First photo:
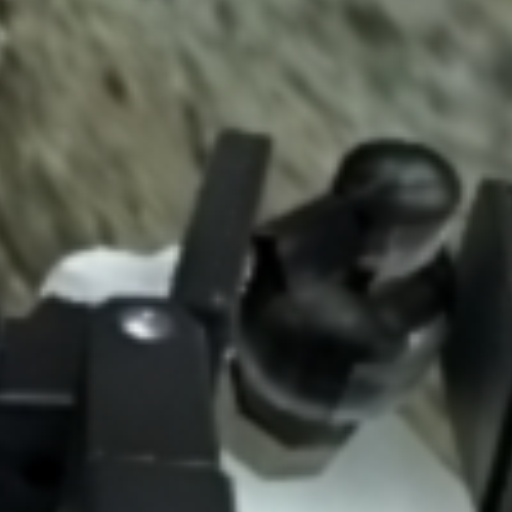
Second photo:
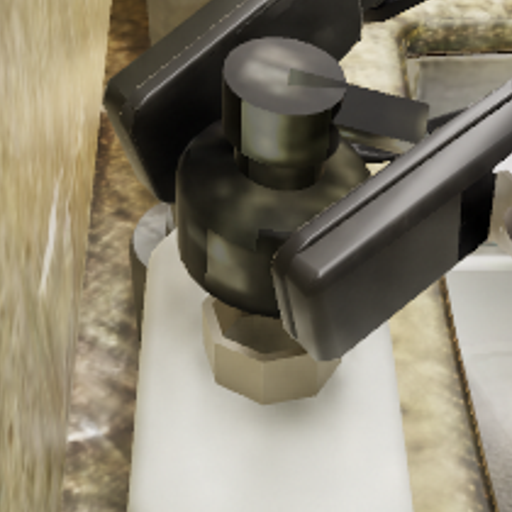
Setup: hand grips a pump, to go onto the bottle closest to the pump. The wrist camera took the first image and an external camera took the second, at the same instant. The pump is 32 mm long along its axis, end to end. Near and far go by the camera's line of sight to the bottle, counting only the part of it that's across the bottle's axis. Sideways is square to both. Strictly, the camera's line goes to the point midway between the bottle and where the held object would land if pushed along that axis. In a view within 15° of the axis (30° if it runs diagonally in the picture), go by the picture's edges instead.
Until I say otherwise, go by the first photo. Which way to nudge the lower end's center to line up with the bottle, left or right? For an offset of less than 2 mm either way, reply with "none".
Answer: none
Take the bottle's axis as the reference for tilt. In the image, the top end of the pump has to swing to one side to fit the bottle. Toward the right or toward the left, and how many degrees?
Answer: Toward the right, 7°
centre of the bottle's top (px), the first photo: x=299, y=385
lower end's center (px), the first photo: x=331, y=345
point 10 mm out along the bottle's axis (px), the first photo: x=326, y=345
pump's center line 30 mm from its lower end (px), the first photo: x=399, y=182
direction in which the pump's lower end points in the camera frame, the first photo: [-0.26, 0.76, 0.59]
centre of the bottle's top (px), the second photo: x=272, y=310
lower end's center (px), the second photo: x=272, y=251
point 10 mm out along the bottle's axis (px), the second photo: x=272, y=256
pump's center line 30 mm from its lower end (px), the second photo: x=284, y=78
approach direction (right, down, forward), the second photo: [-0.03, 0.72, 0.70]
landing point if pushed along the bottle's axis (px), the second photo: x=272, y=307
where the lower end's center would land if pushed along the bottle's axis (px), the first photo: x=302, y=388
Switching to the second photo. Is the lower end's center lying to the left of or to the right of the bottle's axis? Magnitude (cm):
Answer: left, 0.01 cm
